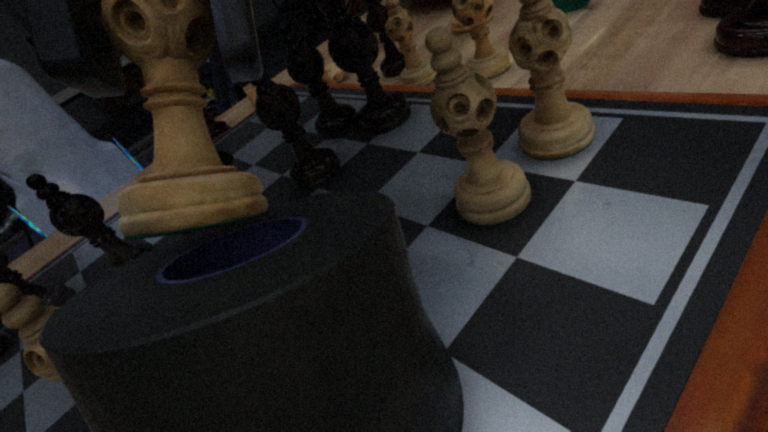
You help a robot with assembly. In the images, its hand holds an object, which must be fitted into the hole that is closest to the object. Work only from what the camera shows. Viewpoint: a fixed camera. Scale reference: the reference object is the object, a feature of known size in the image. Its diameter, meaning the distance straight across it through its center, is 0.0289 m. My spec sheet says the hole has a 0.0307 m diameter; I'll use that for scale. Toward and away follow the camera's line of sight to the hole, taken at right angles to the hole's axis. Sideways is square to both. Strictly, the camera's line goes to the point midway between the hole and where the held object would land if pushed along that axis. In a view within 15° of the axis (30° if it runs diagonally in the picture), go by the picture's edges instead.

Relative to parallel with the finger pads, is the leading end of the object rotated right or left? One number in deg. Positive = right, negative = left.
-1
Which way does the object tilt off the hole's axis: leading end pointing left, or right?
Left
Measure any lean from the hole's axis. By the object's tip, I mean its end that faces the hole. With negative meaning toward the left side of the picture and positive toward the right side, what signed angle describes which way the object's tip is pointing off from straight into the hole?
-10°
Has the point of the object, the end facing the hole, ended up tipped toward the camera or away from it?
Toward the camera
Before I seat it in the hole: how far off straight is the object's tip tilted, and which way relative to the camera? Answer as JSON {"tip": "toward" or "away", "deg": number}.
{"tip": "toward", "deg": 5}
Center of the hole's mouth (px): (235, 245)
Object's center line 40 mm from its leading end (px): (160, 31)
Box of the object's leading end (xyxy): [122, 212, 268, 239]
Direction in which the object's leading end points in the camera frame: [0.14, 0.98, 0.12]
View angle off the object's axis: 86°
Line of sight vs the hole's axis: 77°
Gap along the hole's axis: 0.70 cm
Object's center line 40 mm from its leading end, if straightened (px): (117, 29)
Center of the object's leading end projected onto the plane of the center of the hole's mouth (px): (212, 254)
